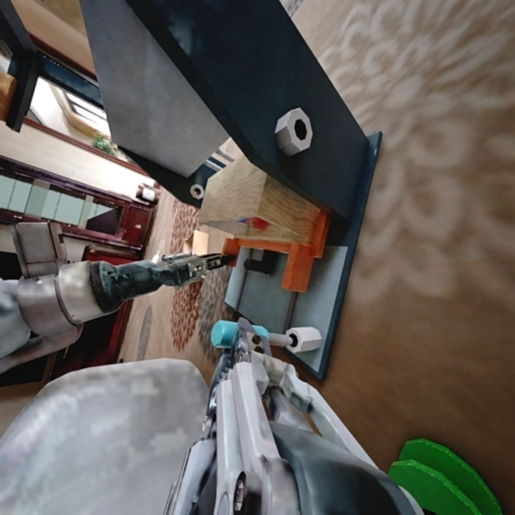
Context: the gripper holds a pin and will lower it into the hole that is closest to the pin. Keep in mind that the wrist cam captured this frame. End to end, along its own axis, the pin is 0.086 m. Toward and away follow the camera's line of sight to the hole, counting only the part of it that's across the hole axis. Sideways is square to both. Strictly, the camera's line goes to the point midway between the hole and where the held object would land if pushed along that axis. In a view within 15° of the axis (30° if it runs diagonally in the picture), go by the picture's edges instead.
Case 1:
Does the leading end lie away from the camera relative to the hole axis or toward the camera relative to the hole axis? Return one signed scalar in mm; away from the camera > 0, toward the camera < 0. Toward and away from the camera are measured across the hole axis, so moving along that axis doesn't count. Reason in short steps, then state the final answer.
Leading end at x=290, y=340, hole at x=292, y=340
Gap along the axis ≈ 5.2 mm
Pushed straight in, it lands at x=294, y=340
Its miss has a component of 1.2 px toward the camera
Scale that way ≈ 0.74 px/mm
Offset = 1.2 / 0.74 = 1.6 mm
Answer: -1.6
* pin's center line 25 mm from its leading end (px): x=273, y=339
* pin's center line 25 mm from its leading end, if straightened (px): x=273, y=343
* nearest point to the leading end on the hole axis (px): x=289, y=340
